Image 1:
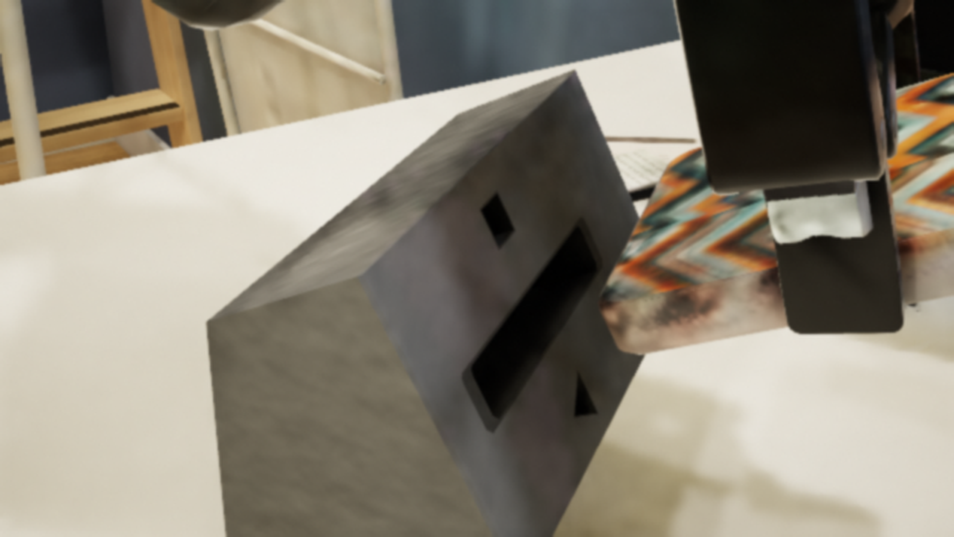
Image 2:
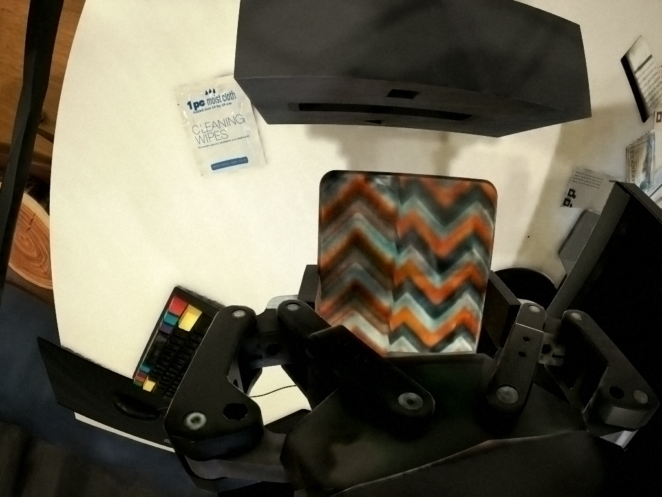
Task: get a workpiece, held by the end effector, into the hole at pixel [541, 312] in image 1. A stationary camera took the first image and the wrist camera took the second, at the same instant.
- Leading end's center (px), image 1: [644, 247]
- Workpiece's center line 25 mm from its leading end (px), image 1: [737, 225]
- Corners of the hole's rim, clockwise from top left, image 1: [578, 223], [598, 268], [496, 422], [469, 368]
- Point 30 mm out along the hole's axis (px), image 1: [644, 287]
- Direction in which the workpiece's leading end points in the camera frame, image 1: [-0.82, 0.21, 0.53]
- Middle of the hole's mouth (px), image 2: [387, 110]
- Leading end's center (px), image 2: [411, 173]
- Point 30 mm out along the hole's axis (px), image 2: [387, 173]
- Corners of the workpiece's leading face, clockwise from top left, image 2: [326, 169], [494, 180], [481, 180], [327, 170]
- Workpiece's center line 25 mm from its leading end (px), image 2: [408, 229]
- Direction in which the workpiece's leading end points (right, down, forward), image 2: [0.03, -0.98, -0.19]
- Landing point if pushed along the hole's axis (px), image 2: [411, 108]
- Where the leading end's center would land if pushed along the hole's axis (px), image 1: [544, 275]
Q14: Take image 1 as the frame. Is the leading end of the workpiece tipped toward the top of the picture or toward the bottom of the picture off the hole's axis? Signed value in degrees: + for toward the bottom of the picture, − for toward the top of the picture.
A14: -1.2
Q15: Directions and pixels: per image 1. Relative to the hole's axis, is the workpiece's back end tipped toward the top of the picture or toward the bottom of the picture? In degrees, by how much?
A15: 1.2° down
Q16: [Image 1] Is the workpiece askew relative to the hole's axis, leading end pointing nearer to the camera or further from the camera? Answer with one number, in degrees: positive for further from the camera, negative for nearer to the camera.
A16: 0.7
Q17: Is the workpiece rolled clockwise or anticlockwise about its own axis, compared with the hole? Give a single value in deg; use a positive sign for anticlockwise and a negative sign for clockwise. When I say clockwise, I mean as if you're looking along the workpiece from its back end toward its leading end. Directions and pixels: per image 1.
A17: 4.7
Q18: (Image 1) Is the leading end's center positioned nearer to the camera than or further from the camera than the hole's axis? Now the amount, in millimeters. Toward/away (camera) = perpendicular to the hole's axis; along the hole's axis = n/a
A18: 7 mm further
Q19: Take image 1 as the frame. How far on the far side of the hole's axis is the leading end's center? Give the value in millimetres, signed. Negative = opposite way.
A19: 7
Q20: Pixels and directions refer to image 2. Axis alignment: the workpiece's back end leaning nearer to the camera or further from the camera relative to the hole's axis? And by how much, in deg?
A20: 0.6° further
